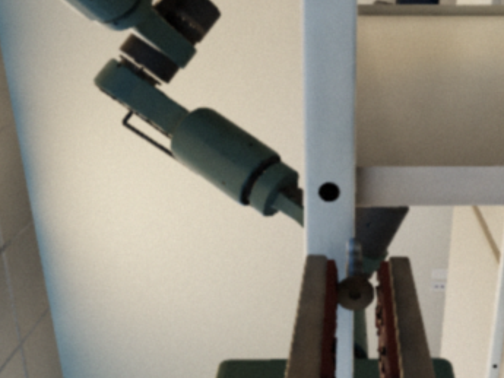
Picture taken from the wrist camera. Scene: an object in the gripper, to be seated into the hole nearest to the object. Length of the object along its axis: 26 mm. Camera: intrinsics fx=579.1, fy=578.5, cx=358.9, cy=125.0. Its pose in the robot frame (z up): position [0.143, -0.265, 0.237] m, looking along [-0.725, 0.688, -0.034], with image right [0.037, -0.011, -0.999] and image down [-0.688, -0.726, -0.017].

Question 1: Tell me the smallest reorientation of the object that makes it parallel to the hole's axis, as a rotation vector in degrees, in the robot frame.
[1, 0, 1]
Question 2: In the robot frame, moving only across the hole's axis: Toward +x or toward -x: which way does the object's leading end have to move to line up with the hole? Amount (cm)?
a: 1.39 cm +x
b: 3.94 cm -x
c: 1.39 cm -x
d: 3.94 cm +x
a
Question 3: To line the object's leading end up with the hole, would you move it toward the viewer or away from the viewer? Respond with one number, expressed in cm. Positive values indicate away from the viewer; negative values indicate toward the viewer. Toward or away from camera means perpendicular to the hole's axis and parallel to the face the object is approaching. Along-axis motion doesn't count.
-1.60
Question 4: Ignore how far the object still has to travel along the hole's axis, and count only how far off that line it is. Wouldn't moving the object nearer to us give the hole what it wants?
Yes
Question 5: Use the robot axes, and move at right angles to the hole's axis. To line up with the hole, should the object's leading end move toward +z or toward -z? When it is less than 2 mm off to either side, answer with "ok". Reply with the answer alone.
+z
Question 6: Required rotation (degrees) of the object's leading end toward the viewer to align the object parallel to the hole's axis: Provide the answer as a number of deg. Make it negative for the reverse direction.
-1
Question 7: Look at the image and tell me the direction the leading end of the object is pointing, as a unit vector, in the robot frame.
[-0.47, 0.88, -0.01]
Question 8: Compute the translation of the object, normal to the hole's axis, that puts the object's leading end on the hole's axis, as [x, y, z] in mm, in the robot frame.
[13.9, 7.8, 7.7]
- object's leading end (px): x=354, y=243
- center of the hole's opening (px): x=329, y=192
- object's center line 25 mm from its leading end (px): x=354, y=292
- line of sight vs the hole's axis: 24°
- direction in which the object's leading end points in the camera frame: [-0.02, -0.32, 0.95]
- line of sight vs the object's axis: 30°
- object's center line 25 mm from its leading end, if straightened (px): x=356, y=290
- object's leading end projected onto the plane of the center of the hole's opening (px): x=354, y=240
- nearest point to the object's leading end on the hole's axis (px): x=329, y=194
